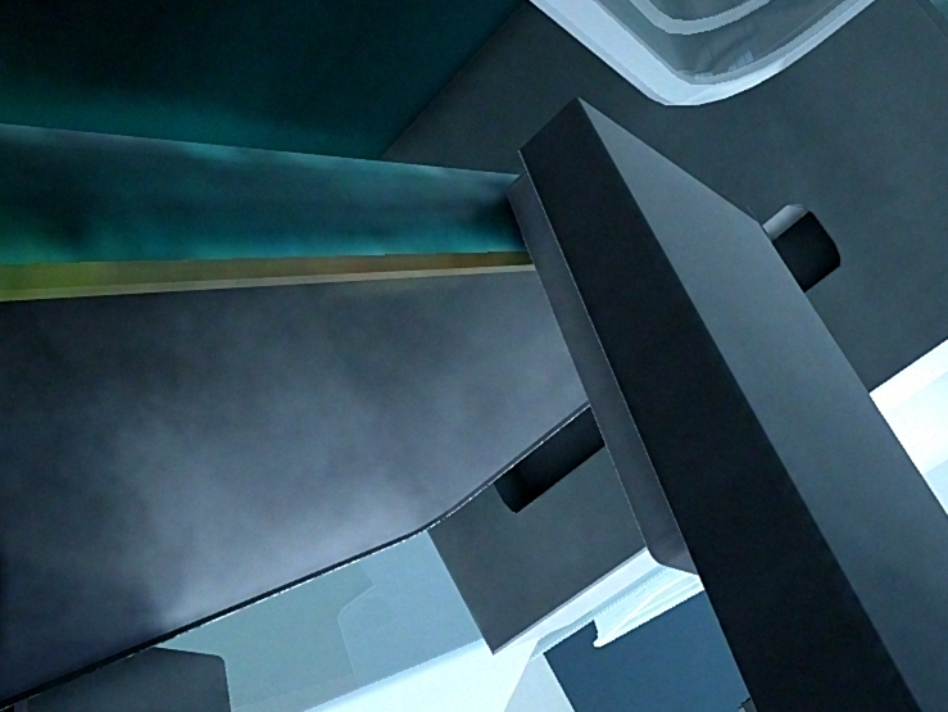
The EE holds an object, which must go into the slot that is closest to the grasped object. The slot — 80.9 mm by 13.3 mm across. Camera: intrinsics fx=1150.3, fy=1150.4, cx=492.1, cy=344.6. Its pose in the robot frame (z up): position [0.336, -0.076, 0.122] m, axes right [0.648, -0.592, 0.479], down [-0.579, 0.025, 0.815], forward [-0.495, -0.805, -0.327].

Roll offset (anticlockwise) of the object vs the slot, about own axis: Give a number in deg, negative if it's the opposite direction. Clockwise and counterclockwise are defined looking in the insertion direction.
0

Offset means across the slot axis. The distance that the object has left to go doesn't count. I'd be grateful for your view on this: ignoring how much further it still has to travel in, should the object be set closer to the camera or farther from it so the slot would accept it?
farther

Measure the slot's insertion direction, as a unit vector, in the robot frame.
[0.00, -1.00, 0.00]
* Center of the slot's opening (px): (643, 370)
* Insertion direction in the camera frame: [0.59, -0.03, 0.81]

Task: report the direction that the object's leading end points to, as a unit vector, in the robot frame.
[-0.07, -0.99, -0.12]

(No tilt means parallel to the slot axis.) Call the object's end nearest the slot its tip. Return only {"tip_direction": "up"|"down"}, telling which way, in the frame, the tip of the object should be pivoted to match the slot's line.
{"tip_direction": "down"}

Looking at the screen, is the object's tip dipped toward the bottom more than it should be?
No

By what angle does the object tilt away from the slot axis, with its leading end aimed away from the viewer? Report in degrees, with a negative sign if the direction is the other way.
7

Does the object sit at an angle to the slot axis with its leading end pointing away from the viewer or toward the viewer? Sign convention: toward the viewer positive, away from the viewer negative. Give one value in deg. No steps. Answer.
-7
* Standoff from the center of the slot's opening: 28 mm
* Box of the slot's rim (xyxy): [479, 195, 847, 517]

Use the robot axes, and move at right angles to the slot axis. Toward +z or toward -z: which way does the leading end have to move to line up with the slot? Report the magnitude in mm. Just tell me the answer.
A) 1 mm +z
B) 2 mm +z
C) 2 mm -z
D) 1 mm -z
C
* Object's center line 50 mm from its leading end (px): (400, 422)
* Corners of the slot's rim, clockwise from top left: (479, 458), (799, 195), (847, 260), (511, 517)

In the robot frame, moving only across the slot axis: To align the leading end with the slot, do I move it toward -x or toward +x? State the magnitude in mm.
-x, 3 mm

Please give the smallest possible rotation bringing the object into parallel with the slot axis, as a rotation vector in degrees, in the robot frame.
[-7, 0, 4]
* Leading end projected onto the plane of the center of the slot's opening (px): (662, 369)
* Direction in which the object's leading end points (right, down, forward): [0.48, -0.08, 0.87]
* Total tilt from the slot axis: 8°
